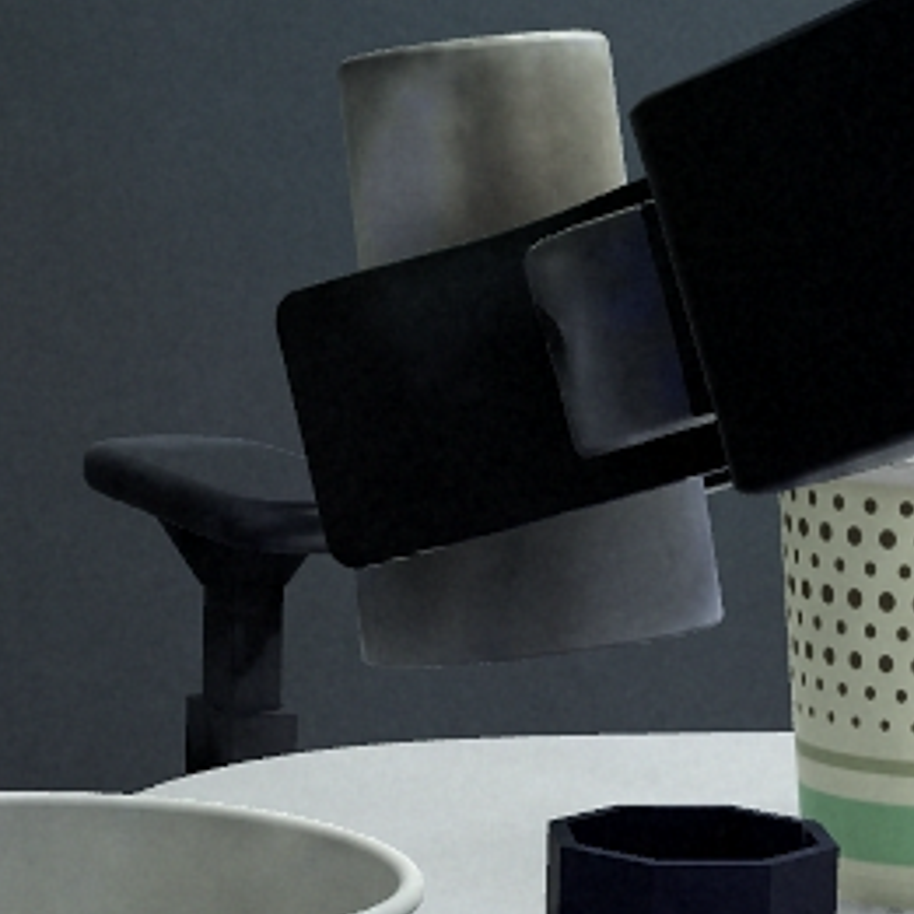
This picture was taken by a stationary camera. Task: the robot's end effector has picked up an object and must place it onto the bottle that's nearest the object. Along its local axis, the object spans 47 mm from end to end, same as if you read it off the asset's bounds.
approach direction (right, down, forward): [-0.04, 0.99, 0.16]
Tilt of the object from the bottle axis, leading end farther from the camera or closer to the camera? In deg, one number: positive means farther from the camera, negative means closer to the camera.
-4
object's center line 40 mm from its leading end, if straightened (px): (558, 134)
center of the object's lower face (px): (544, 642)
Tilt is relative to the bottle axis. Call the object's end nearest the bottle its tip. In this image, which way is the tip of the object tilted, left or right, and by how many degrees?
Right, 9 degrees
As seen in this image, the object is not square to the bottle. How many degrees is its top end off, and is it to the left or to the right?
9 degrees, to the left
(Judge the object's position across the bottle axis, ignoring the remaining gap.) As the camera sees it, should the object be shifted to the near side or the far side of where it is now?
the near side
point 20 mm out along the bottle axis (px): (701, 580)
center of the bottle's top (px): (692, 833)
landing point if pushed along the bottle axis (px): (539, 808)
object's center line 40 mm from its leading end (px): (482, 137)
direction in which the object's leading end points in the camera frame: [0.12, 0.99, 0.10]
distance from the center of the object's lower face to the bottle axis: 14.3 mm
